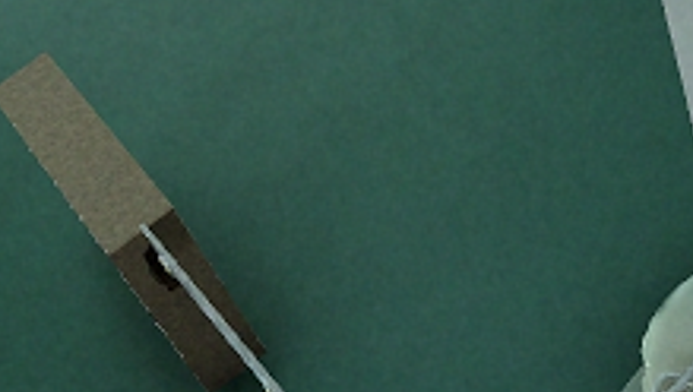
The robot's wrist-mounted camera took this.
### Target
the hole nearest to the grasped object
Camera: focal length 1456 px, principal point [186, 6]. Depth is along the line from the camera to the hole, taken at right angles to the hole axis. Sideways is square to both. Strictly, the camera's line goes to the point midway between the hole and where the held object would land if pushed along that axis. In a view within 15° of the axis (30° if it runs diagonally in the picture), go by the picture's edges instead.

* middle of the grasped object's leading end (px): [152, 240]
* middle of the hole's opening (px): [161, 268]
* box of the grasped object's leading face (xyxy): [138, 222, 165, 259]
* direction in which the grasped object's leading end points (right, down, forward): [-0.46, -0.47, 0.75]
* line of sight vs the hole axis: 47.8 deg
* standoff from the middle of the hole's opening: 0 mm
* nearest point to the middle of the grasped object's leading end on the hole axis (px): [162, 269]
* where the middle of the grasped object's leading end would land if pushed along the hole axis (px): [151, 240]

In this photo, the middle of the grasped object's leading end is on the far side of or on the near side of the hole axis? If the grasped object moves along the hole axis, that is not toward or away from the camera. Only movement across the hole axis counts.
near side

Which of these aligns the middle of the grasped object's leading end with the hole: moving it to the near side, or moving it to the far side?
far side
